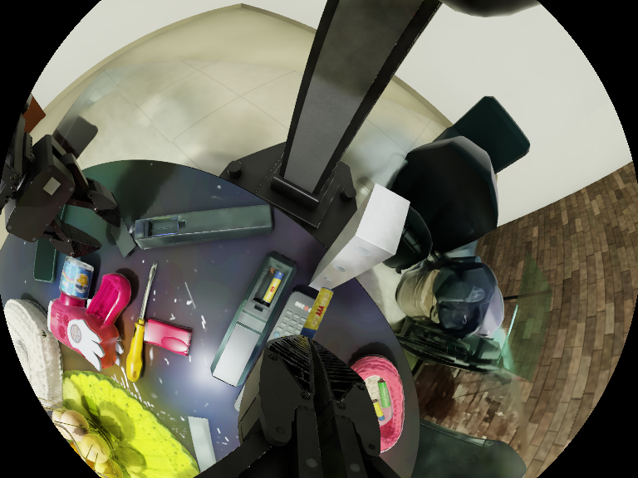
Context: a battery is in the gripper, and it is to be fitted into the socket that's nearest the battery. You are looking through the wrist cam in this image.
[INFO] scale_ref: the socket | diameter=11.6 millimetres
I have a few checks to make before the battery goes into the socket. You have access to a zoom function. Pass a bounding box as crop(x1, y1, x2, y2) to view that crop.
crop(280, 240, 380, 340)
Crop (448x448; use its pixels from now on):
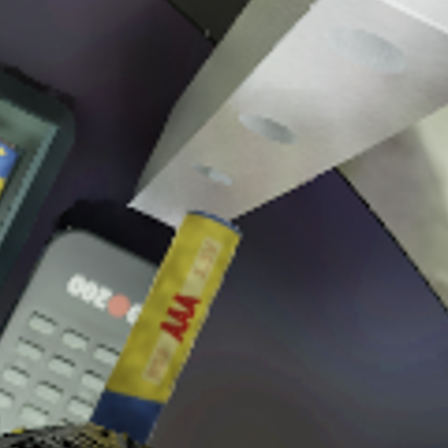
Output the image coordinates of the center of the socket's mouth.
x=268, y=129
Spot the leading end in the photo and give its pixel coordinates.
x=215, y=220
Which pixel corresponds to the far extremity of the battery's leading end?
x=212, y=226
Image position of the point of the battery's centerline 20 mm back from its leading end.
x=167, y=325
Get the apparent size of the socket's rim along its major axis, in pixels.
65
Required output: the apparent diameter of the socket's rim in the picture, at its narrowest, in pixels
18
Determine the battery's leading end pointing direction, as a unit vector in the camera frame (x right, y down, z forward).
[0.41, -0.83, 0.39]
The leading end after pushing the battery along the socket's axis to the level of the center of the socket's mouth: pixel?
x=258, y=124
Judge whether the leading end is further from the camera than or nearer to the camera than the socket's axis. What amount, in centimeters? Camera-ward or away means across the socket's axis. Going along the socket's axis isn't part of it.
Hard to tell from this view: probably between 0.80 cm nearer and 0.30 cm further. A closer look or another angle would help.
